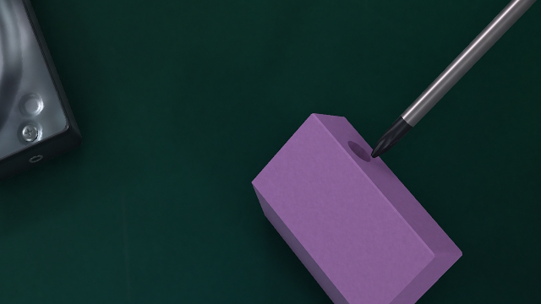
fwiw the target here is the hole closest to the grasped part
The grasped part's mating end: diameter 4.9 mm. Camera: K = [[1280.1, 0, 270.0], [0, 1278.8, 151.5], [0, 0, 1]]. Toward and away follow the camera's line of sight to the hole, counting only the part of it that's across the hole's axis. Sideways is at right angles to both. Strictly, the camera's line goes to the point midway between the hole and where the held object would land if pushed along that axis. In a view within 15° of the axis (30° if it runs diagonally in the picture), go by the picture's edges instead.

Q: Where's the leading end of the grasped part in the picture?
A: (372, 156)
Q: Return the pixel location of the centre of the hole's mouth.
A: (359, 151)
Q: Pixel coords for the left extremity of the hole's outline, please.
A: (348, 141)
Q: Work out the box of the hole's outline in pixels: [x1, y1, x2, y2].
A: [347, 140, 370, 161]
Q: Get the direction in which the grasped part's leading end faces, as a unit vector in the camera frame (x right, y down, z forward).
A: [-0.67, 0.70, 0.24]
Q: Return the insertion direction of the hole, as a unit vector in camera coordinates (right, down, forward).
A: [-0.62, 0.70, 0.35]
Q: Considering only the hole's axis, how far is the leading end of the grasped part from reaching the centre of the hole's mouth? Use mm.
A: 1 mm
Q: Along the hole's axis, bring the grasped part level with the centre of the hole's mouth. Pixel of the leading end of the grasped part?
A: (370, 158)
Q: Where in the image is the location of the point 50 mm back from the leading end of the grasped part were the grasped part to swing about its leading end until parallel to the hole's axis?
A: (493, 24)
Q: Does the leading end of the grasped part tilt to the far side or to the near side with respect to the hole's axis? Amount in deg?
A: Near side, 7°
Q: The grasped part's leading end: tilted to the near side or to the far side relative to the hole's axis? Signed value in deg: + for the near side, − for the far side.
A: +7
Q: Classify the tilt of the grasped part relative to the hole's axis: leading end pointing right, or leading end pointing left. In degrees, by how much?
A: Left, 2°
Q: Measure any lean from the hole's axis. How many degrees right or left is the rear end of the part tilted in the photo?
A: 2° right.
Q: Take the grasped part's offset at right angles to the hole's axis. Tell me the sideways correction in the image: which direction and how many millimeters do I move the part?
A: Left, 4 mm
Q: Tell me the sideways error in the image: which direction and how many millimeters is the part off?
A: Right, 4 mm
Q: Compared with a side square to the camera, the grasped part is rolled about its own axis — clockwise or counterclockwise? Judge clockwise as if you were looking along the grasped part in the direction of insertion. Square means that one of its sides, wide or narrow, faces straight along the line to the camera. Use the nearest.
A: Clockwise
